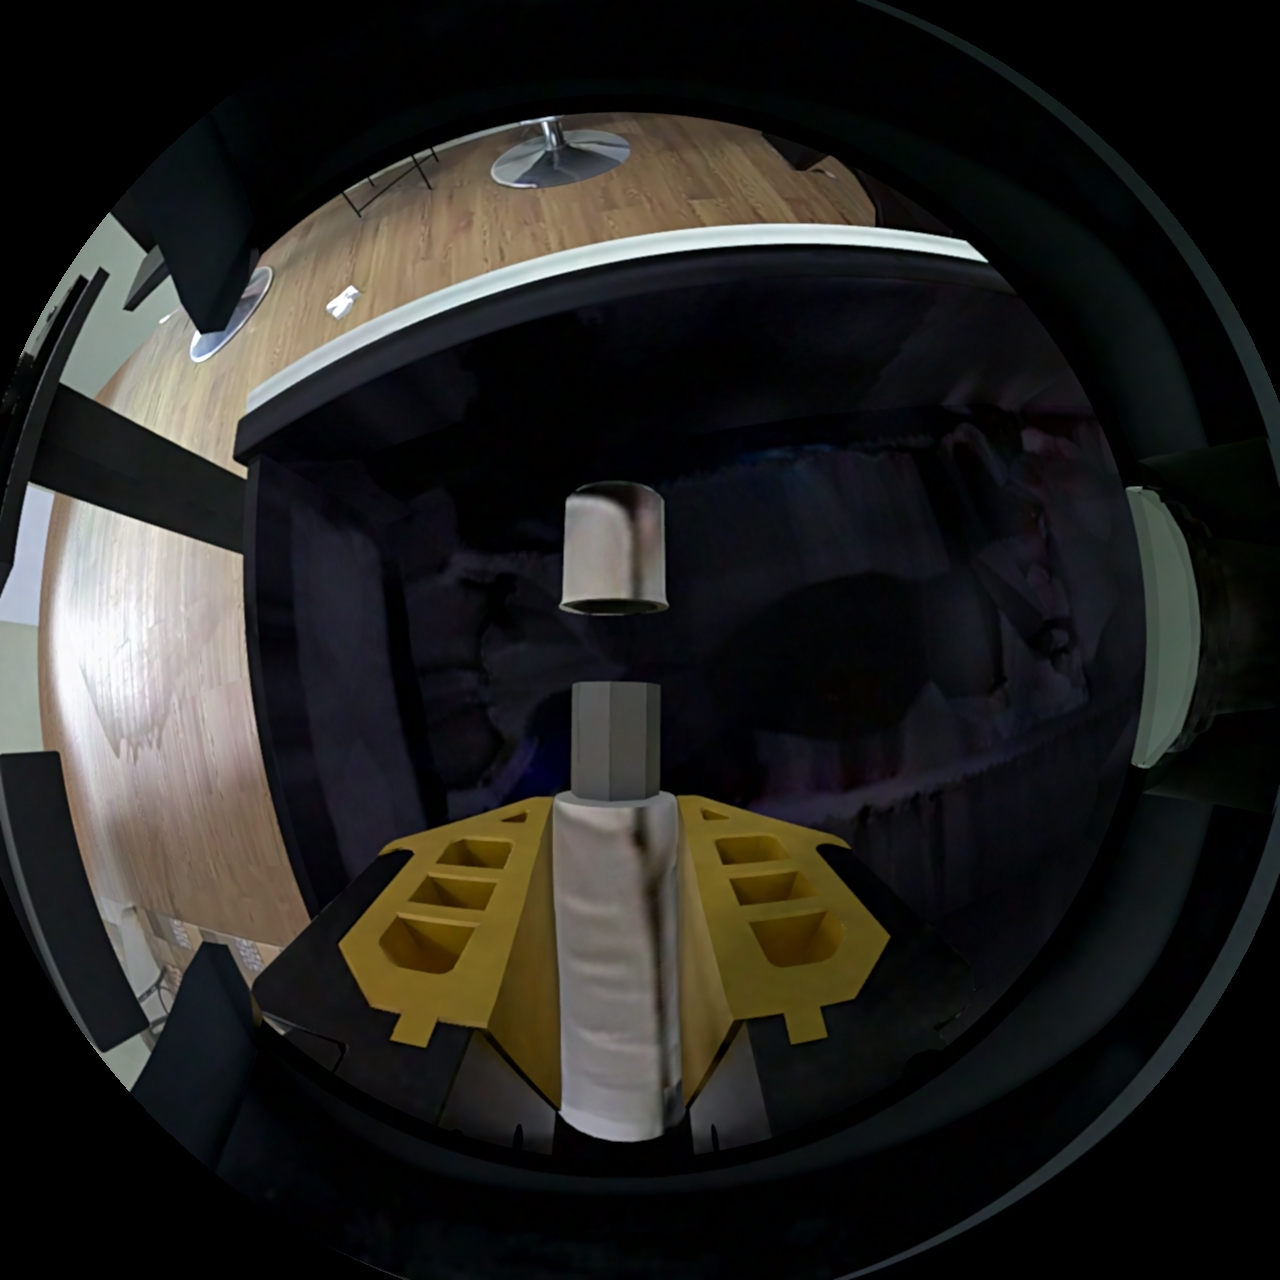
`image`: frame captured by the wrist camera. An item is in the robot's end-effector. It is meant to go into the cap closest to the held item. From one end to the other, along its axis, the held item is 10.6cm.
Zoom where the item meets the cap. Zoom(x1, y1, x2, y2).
zoom(400, 540, 910, 1050)
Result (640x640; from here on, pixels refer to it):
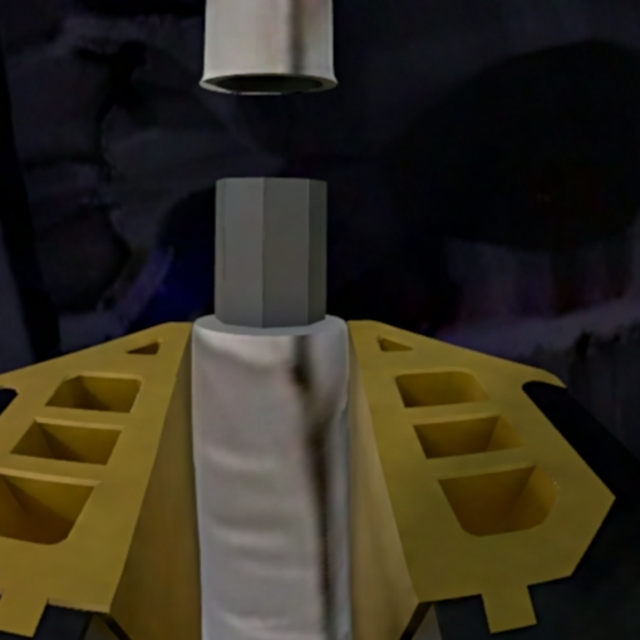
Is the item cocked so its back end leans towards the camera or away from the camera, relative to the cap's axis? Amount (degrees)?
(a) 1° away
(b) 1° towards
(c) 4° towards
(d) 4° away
c
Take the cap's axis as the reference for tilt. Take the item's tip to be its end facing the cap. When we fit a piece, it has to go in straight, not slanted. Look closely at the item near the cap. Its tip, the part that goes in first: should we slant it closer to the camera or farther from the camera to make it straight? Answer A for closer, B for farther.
A
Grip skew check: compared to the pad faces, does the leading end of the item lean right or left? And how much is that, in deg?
0°
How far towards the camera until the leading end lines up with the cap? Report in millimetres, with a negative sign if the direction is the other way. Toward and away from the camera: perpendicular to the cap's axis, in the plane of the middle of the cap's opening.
-7.1
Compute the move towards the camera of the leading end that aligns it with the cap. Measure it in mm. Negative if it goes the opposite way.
-7.1
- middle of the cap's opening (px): (269, 84)
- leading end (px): (271, 180)
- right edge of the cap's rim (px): (324, 85)
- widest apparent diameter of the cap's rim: 108 px
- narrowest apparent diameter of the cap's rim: 17 px
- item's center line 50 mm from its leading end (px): (272, 481)
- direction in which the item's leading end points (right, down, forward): [0.00, -0.99, 0.17]
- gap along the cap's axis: 16.3 mm
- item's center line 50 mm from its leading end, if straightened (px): (274, 471)
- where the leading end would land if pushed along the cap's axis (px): (271, 77)
